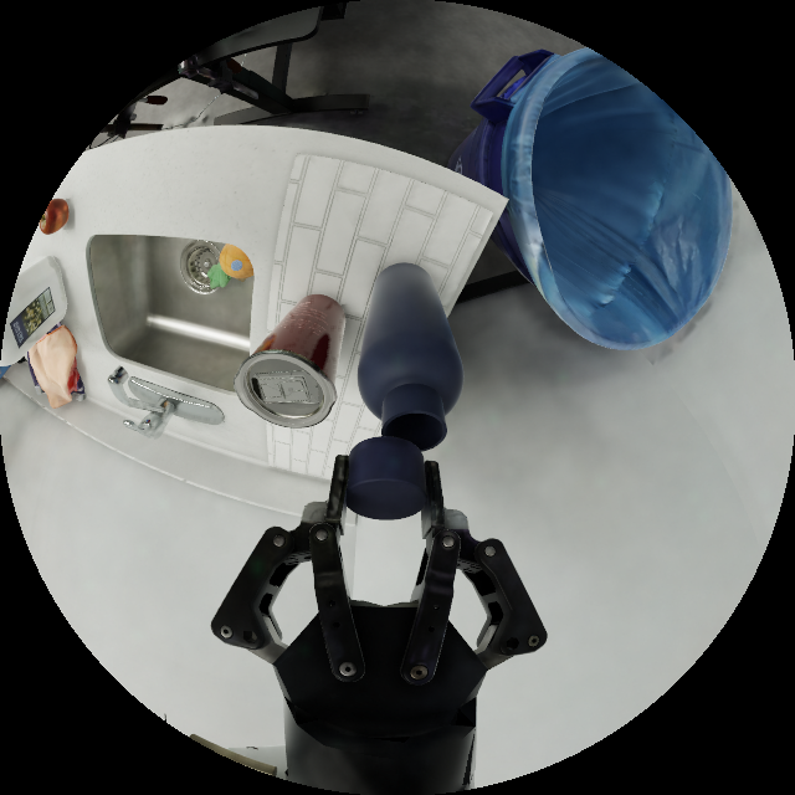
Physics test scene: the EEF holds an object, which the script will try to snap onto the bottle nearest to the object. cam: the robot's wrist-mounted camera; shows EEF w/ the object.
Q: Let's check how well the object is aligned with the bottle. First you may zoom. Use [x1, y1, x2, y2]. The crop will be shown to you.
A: [310, 360, 530, 580]
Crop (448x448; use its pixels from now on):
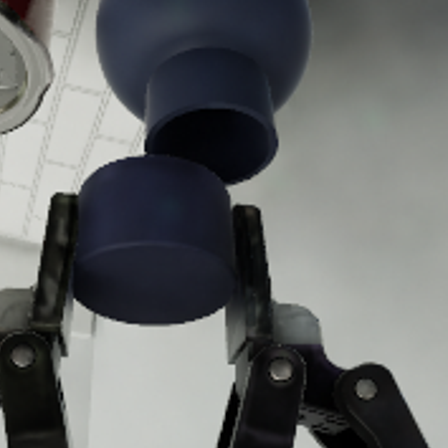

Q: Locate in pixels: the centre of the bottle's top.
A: x=211, y=149

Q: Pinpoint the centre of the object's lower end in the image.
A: x=154, y=204

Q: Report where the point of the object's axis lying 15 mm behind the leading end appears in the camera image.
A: x=152, y=249

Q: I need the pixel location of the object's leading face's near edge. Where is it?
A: x=150, y=152

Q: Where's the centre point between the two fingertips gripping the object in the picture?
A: x=155, y=212

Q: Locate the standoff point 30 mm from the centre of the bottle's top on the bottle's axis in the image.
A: x=217, y=246

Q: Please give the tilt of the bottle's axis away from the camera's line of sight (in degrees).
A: 51

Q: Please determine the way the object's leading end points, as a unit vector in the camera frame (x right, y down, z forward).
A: [-0.01, -0.63, 0.78]

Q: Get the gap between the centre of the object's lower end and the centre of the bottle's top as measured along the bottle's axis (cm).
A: 0.98

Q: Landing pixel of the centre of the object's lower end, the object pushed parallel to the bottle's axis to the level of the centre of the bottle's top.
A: x=154, y=176

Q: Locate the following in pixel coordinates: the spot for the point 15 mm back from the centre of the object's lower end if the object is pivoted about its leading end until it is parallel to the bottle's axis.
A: x=153, y=252

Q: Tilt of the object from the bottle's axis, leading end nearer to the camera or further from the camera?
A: Further

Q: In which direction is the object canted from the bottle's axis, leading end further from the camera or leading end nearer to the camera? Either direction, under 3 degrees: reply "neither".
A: Further

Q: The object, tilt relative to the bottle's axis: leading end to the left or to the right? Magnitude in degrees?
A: 0 degrees

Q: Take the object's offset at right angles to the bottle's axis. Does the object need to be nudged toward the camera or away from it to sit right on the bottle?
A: Toward it

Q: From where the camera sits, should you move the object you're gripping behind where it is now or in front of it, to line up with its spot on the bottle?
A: In front

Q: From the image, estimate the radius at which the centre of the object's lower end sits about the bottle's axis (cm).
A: 1.98
